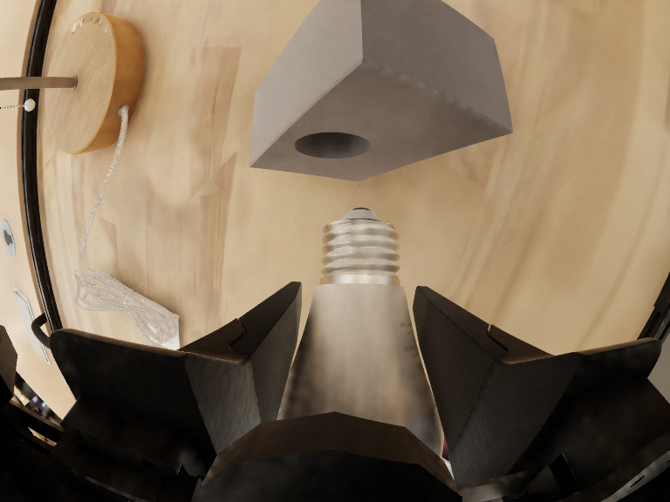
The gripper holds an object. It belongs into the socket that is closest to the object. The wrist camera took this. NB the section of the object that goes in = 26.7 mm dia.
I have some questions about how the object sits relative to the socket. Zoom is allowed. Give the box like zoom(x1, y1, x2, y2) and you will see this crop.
zoom(140, 90, 550, 500)
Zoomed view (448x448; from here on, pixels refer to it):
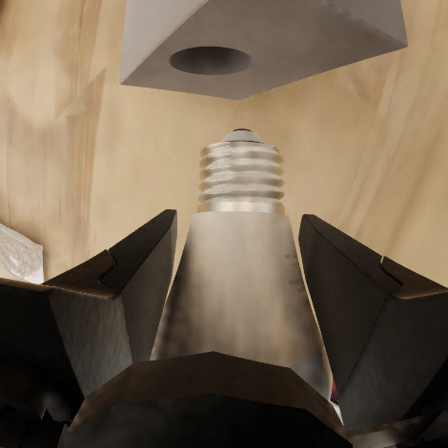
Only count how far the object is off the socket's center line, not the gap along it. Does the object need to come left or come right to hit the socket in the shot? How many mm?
Left, 10.4 mm
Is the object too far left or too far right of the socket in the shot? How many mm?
Right, 10.4 mm
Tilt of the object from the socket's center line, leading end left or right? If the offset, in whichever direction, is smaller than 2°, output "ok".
ok
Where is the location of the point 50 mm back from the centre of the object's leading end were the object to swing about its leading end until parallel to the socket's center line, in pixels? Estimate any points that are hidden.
(239, 284)
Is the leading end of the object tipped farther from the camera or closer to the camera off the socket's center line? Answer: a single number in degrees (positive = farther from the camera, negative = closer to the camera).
11
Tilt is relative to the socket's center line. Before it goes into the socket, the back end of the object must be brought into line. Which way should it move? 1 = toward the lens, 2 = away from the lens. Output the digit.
2
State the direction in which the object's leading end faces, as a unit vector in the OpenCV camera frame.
[0.03, -0.98, 0.21]
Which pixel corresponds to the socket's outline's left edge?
(169, 62)
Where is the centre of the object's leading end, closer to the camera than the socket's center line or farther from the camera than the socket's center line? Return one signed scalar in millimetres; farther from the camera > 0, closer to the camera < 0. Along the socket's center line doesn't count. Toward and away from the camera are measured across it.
-0.6
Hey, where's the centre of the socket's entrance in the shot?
(210, 62)
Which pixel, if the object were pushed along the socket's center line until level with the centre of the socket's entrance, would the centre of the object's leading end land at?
(242, 61)
